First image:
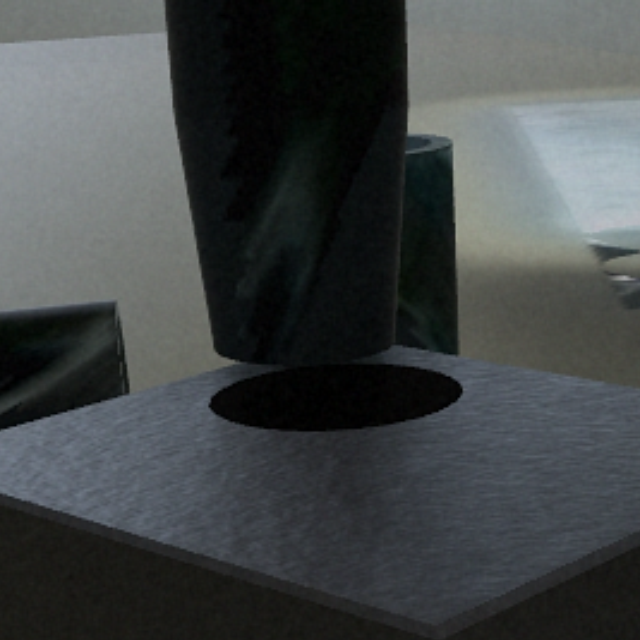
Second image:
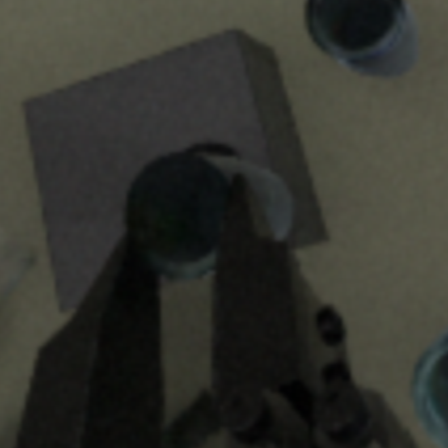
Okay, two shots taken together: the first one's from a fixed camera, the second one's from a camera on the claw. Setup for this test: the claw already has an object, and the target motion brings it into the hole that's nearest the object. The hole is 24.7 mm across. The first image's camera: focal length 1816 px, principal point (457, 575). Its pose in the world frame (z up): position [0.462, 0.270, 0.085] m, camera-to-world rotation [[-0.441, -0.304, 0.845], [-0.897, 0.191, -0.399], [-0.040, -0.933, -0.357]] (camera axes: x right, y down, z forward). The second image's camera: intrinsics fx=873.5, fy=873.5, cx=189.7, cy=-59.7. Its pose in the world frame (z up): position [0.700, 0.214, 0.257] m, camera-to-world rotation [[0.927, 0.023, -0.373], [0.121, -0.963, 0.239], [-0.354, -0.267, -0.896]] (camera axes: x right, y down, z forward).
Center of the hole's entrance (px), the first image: (336, 395)
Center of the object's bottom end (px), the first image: (304, 344)
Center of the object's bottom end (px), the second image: (256, 208)
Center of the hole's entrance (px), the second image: (208, 191)
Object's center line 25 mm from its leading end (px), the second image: (224, 211)
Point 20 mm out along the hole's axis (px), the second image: (180, 190)
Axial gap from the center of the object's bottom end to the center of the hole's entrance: 2 mm
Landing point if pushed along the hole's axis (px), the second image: (259, 207)
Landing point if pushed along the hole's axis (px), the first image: (306, 363)
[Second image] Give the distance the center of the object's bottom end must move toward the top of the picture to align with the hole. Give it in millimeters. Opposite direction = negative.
+4
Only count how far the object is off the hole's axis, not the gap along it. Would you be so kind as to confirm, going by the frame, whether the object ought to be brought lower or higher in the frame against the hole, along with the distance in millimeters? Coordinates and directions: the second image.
Higher, 4 mm
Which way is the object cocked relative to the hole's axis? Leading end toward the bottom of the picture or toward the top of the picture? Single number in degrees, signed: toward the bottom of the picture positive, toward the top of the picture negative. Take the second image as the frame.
-1
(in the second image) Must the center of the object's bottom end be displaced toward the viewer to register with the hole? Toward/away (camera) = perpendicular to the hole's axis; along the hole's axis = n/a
No
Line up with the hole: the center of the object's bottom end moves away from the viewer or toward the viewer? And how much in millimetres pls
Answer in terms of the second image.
13 mm away
